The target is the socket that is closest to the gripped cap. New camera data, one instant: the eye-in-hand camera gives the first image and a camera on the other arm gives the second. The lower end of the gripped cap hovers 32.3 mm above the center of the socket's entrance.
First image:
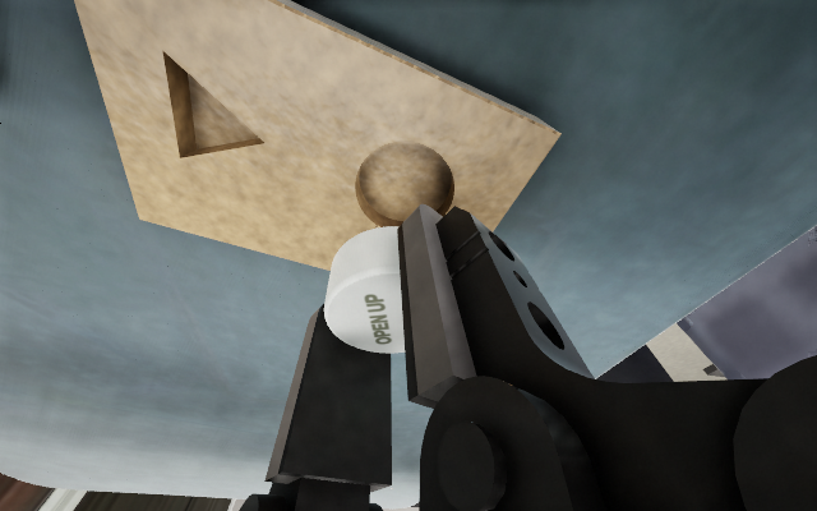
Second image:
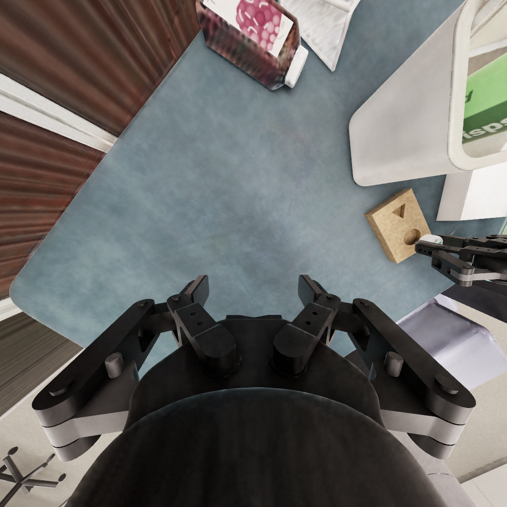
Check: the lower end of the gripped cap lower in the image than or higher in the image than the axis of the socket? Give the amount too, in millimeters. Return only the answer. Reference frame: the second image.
Lower, 5.8 mm
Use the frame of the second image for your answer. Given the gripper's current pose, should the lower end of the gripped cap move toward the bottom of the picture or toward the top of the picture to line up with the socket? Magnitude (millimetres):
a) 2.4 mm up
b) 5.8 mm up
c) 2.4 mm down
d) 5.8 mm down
b
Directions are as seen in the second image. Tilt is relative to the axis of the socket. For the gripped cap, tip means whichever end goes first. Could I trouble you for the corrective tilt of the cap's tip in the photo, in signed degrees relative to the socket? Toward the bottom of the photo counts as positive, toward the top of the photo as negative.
+3°
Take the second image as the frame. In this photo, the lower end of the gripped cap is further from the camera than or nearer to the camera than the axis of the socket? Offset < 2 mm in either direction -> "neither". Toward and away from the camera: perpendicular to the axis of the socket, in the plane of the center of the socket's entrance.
Nearer
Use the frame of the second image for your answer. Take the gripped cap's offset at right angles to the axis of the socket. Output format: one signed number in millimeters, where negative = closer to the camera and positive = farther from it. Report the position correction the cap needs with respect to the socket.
5.2
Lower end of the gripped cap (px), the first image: x=392, y=275
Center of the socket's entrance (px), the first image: x=404, y=192
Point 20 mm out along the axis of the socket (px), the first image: x=403, y=225
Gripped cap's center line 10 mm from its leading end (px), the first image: x=393, y=305
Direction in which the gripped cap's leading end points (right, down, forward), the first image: [-0.07, -0.65, 0.76]
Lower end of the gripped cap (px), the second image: x=425, y=242
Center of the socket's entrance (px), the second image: x=412, y=237
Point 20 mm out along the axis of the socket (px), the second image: x=422, y=238
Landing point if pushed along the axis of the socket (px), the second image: x=408, y=239
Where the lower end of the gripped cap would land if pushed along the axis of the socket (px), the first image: x=397, y=211
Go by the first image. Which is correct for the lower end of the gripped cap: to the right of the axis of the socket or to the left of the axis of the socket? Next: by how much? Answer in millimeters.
Left, 2.0 mm
